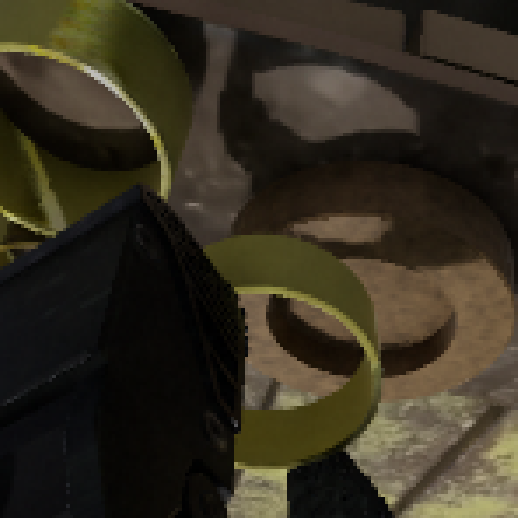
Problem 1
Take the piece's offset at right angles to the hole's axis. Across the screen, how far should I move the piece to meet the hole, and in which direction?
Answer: 22.9 mm to the right

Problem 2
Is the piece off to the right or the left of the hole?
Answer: It's off to the left.

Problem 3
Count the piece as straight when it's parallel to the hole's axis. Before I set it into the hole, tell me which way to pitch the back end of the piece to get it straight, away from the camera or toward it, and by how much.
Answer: Away from the camera by 17.1°

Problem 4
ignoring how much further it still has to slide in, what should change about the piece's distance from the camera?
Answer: make it farther

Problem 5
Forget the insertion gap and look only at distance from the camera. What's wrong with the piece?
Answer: Too close to the camera.

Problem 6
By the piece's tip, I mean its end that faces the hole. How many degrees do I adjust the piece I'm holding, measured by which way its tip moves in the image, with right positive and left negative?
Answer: 3.9°

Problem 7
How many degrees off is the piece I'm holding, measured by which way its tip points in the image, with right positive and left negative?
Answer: -3.9°

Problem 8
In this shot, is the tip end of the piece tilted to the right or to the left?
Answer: It's tilted to the left.
